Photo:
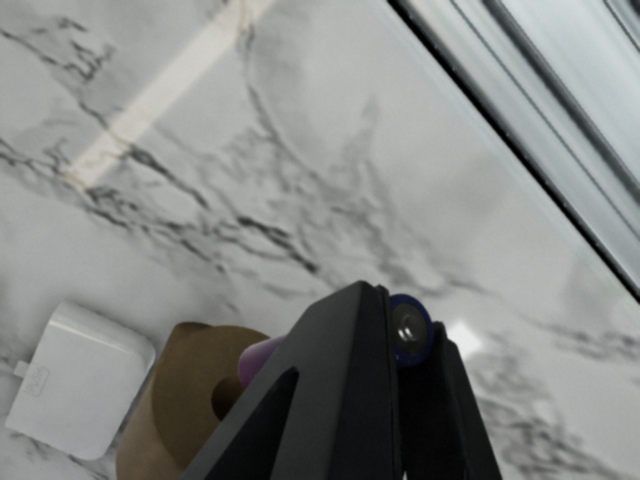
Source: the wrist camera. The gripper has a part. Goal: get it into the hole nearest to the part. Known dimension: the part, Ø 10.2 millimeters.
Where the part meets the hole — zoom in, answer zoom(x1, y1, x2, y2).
zoom(170, 310, 320, 460)
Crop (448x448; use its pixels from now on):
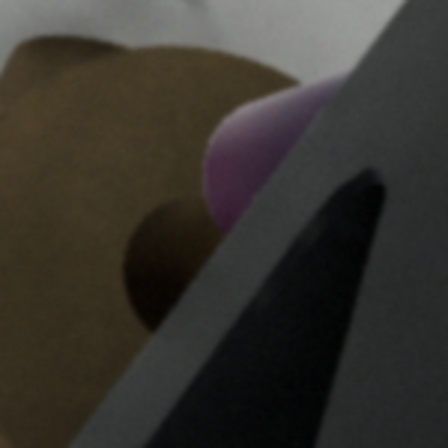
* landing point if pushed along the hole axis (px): (179, 286)
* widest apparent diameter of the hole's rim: 164 px
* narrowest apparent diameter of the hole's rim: 150 px
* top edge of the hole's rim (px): (209, 198)
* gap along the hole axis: 19.2 mm
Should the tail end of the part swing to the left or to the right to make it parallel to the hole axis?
left
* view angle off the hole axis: 27°
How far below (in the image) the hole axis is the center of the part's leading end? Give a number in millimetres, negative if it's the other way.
+1.2
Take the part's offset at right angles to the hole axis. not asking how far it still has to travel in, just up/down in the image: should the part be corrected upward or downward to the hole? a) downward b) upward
b
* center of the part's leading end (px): (267, 180)
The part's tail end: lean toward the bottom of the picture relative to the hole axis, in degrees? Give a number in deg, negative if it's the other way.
+13
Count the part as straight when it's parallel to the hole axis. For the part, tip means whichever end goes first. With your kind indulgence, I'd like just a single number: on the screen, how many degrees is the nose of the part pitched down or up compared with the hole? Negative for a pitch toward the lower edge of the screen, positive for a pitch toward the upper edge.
+13°
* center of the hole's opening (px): (203, 274)
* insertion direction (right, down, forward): [-0.40, 0.55, 0.73]
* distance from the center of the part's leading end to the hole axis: 2.1 mm
